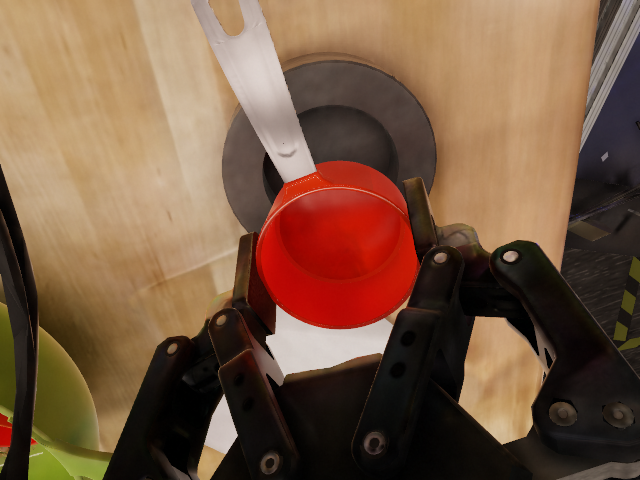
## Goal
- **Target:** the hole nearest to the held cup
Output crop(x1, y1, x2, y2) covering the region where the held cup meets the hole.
crop(140, 50, 480, 390)
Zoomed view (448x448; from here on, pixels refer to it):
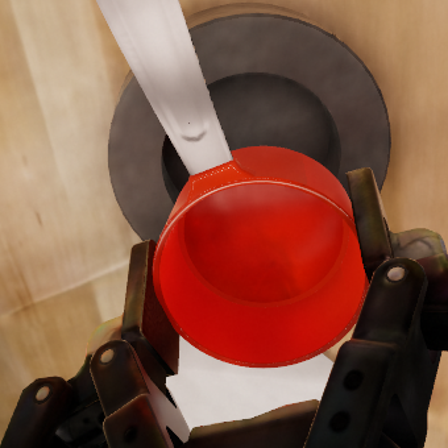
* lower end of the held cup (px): (263,232)
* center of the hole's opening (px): (252,163)
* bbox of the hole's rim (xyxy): [161, 72, 340, 241]
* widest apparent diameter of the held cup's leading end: 182 px
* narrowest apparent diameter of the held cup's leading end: 164 px
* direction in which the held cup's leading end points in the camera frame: [0.05, -0.45, 0.89]
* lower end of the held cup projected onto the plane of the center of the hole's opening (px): (252,194)
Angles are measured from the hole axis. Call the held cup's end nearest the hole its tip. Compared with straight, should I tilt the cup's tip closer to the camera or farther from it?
Closer to the camera.
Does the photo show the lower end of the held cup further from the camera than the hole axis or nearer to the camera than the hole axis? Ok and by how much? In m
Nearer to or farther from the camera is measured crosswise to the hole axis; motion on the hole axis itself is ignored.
0.012 m further
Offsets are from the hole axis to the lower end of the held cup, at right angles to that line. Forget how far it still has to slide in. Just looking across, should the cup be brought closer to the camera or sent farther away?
closer
